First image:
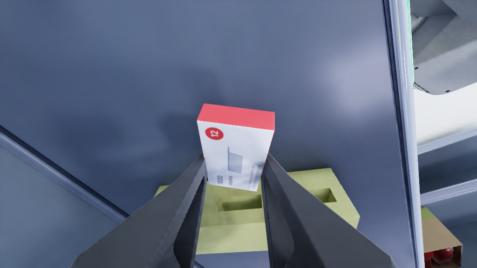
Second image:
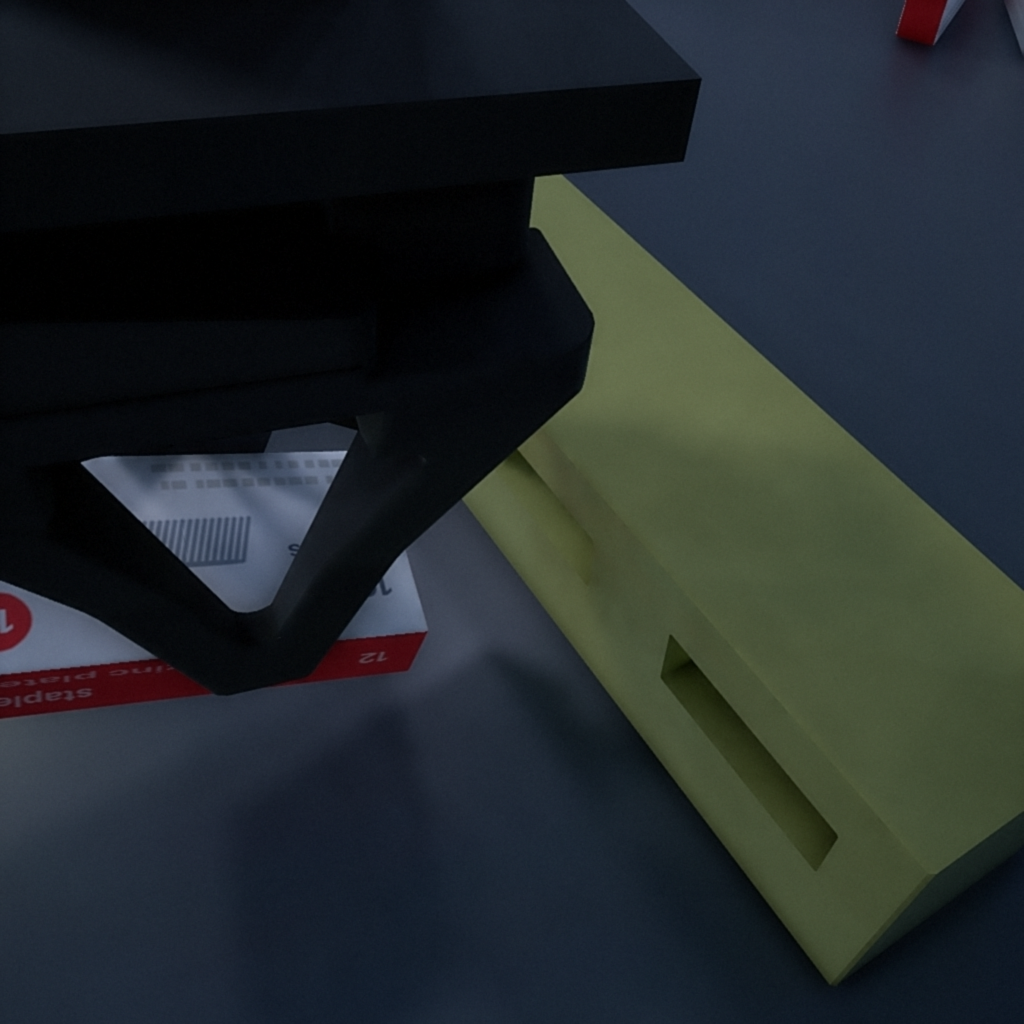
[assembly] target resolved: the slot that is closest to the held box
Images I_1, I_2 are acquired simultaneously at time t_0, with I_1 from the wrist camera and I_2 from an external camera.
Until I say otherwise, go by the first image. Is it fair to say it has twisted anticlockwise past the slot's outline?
No
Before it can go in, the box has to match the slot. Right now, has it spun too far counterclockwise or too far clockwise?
clockwise
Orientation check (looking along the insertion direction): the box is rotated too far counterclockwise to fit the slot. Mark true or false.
False
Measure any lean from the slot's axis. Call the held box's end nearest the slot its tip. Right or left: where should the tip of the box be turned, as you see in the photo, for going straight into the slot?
right
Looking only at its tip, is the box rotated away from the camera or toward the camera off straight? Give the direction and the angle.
Away from the camera, 20°
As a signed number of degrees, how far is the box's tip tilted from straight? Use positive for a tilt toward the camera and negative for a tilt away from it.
-20°
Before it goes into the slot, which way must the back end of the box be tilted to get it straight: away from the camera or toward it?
The back end must be tilted 20° away from the camera.
